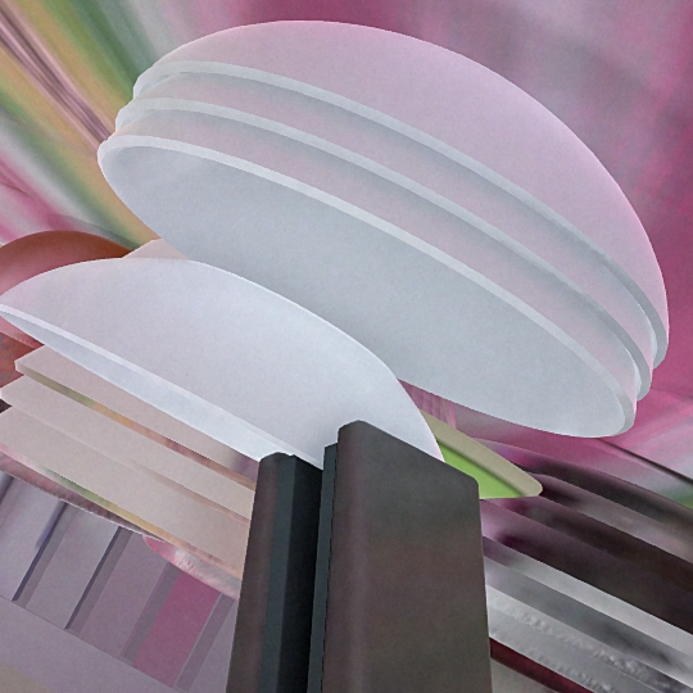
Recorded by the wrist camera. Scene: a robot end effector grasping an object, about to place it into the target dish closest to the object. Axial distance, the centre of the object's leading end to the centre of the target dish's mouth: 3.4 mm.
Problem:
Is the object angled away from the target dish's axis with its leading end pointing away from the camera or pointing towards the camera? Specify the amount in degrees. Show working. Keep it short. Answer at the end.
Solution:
Leading end at (285, 325)
10 mm back along its center line: (255, 381)
If it were straight, that would be at (256, 381)
The difference has a component of 0.1 px towards the camera
At about 0.6 px/mm, that's 0.1 / 0.6 = 0.2 mm
Its rear end leans asin(0.2 / 10) = 1° that way, so its leading end points away from the camera
So: 1° away
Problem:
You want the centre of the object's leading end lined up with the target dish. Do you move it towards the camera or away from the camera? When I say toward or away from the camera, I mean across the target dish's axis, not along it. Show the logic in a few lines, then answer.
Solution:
Leading end at (285, 325), target dish at (359, 307)
Gap along the axis ≈ 3.4 mm
Pushed straight in, it lands at (295, 307)
Its miss has a component of 29.3 px away from the camera
Scale that way ≈ 1.3 px/mm
Offset = 29.3 / 1.3 = 22.5 mm
So: towards
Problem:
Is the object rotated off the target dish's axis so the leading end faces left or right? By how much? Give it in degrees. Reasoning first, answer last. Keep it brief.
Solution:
Leading end at (285, 325)
10 mm back along its center line: (255, 381)
If it were straight, that would be at (256, 381)
The difference has a component of 0.8 px left
At about 6.38 px/mm, that's 0.8 / 6.38 = 0.1 mm
Its rear end leans asin(0.1 / 10) = 1° that way, so its leading end points right
So: 1° right
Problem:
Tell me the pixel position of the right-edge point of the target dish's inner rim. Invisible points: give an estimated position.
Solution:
(595, 431)
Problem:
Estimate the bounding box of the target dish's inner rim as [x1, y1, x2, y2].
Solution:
[111, 149, 617, 430]
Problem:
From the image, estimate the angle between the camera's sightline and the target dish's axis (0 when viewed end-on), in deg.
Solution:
78
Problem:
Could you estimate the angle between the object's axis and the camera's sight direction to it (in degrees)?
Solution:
80
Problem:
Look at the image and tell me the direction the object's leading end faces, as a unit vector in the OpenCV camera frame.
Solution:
[0.46, -0.88, 0.14]
